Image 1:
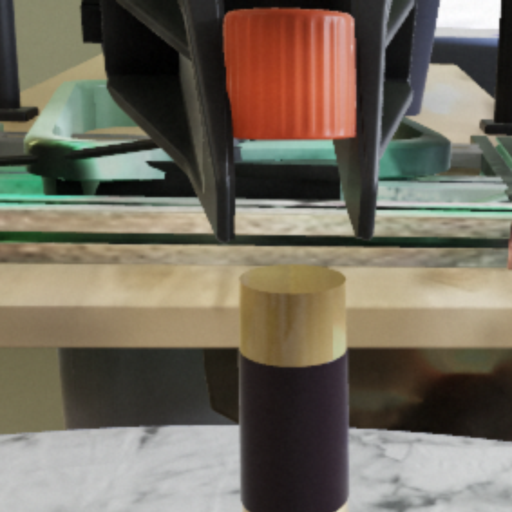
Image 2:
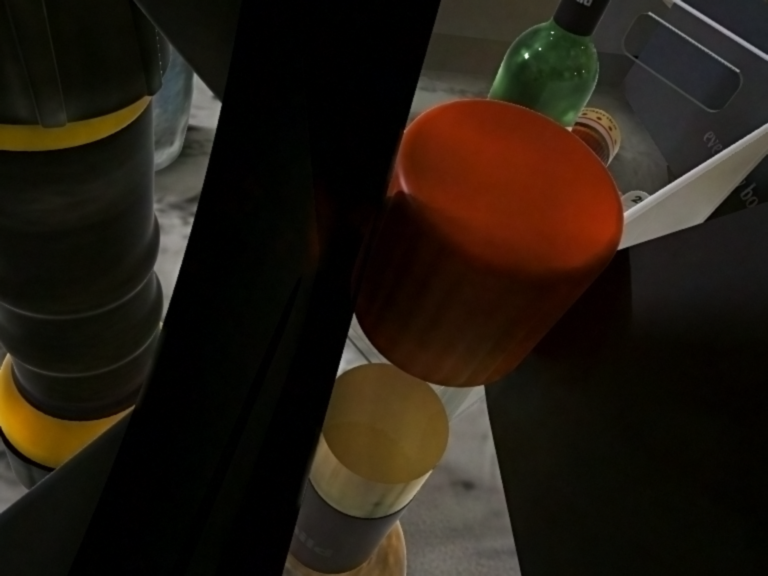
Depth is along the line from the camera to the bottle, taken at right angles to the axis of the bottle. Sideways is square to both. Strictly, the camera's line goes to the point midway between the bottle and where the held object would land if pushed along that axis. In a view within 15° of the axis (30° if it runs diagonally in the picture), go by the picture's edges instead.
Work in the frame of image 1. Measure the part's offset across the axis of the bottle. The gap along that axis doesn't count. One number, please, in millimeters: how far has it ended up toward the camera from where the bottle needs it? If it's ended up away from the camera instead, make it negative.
+2.4 mm

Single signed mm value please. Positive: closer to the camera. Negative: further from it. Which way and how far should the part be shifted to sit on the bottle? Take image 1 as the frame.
-2.4

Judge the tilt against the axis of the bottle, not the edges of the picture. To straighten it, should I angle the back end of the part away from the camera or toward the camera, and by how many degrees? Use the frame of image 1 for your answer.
Toward the camera, 5 degrees
